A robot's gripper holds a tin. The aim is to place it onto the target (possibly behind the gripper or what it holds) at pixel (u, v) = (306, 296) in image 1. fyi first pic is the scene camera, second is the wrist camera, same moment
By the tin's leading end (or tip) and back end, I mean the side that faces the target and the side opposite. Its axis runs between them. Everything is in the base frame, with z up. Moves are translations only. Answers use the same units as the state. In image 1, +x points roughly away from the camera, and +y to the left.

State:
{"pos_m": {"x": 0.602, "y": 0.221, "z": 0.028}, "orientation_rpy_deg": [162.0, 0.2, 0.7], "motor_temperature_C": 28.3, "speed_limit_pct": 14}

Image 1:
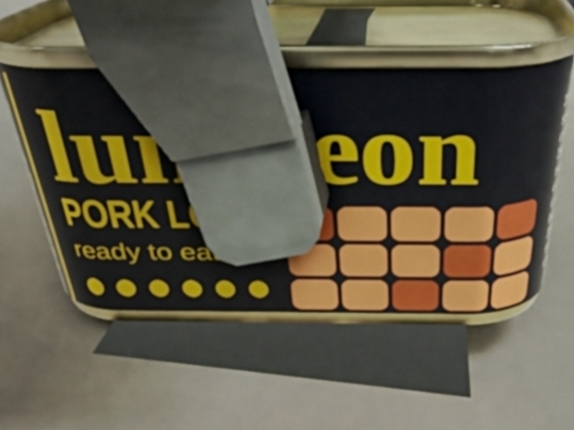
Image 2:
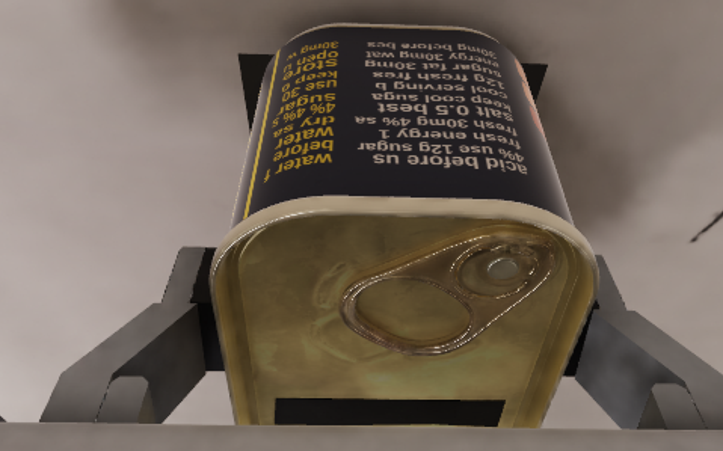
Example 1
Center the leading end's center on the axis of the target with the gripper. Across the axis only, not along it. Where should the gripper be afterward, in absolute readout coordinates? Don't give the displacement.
{"x": 0.602, "y": 0.222, "z": 0.028}
